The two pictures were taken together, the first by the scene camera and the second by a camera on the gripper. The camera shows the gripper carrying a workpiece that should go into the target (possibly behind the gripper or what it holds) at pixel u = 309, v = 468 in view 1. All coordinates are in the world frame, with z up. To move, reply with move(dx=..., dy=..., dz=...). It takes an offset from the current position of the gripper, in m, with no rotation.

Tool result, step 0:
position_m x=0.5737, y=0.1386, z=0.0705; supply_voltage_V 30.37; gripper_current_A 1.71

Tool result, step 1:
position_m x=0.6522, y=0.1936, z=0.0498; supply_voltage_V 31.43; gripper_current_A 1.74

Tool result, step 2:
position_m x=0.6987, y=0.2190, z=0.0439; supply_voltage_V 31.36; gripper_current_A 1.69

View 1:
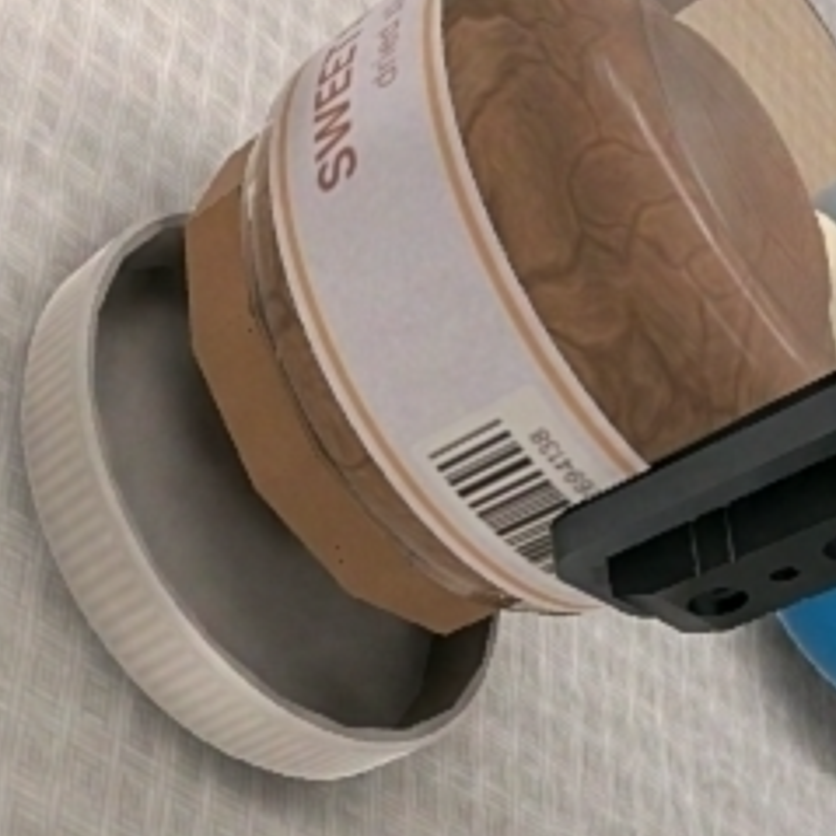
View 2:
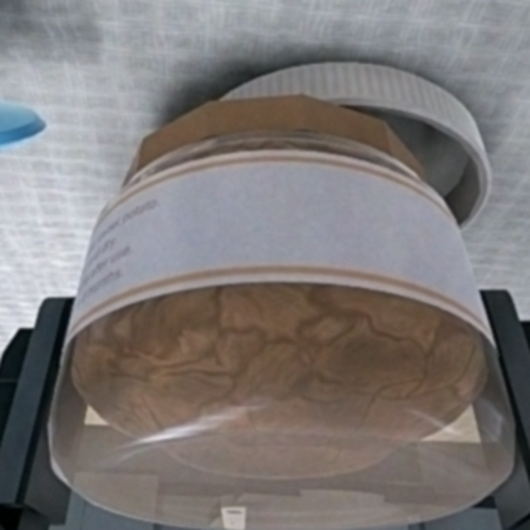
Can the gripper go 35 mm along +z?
move(dx=0.0000, dy=0.0000, dz=0.0350)
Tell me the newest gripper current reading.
1.69 A
